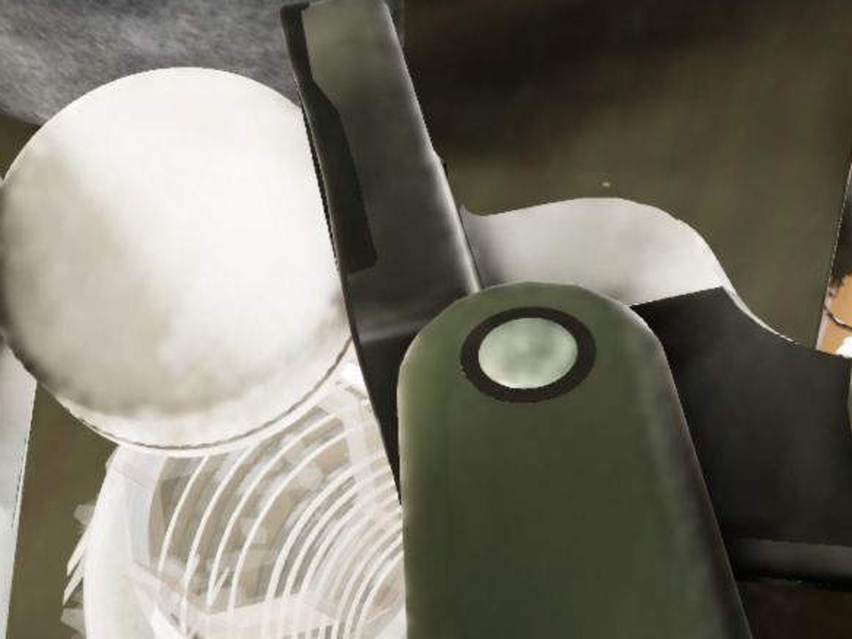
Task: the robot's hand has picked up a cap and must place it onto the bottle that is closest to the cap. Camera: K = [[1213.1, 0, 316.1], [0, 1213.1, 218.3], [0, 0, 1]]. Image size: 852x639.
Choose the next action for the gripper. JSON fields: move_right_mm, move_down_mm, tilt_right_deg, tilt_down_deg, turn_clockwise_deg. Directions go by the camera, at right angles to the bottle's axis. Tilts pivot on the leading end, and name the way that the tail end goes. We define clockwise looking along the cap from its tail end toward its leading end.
{"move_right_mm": 2.0, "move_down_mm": 15.3, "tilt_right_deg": -8, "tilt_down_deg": -3, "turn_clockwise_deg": 0}
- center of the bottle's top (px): (236, 483)
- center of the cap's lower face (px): (198, 283)
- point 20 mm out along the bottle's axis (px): (136, 414)
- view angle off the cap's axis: 24 degrees
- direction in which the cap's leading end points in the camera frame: [0.13, 0.38, 0.91]
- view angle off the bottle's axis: 23 degrees
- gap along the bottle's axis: 5.1 mm
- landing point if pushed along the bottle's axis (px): (219, 305)
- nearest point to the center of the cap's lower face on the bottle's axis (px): (214, 468)
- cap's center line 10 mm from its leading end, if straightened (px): (151, 233)
